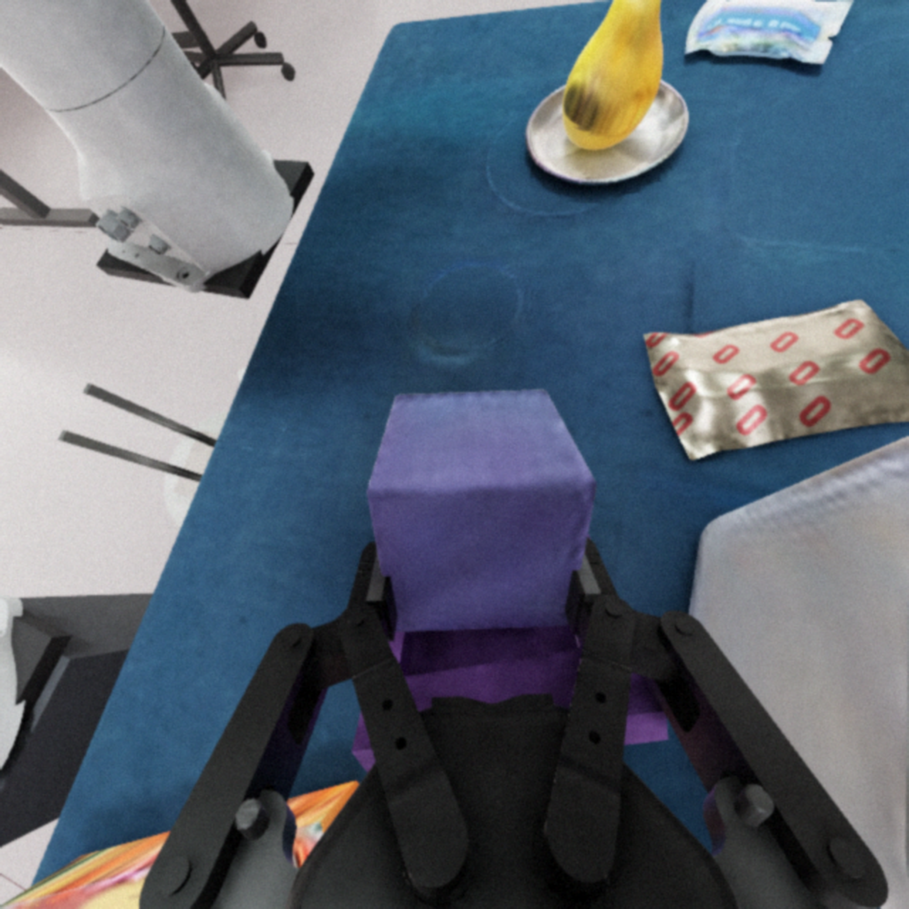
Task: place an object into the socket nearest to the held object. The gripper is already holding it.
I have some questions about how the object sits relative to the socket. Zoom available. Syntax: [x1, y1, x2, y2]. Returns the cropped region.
[250, 370, 720, 840]
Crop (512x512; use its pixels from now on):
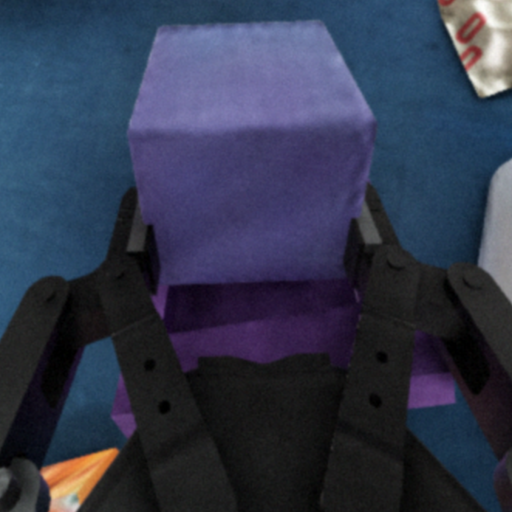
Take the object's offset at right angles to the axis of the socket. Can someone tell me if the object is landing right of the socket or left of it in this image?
It's landing right of it.
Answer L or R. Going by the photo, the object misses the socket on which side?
R
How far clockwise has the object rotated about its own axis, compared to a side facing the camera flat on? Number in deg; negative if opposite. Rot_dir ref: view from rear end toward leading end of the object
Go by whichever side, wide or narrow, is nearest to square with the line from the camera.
-3
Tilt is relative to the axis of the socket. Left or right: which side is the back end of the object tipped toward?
Right
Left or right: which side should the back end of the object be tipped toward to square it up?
Left
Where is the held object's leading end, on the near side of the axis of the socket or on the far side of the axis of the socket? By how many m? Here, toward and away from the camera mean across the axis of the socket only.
Far side, 0.0050 m
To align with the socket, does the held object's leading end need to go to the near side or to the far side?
Near side
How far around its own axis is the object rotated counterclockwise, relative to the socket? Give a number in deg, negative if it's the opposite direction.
1
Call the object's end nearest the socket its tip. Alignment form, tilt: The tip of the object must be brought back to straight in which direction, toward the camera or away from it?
The tip must be brought back 8° toward the camera.
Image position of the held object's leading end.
[245, 207]
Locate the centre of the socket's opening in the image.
[252, 238]
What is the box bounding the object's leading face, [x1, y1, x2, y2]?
[153, 150, 348, 287]
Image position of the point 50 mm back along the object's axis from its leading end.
[244, 111]
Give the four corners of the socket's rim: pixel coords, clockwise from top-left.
[182, 196], [320, 167], [360, 304], [160, 335]
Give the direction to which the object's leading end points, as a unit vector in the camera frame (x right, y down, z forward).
[0.03, 0.85, 0.53]
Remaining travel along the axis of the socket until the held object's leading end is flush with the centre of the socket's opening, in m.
0.0135 m
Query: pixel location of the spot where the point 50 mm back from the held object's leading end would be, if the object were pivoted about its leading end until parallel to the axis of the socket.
[211, 109]
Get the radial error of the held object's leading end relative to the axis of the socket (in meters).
0.0052 m
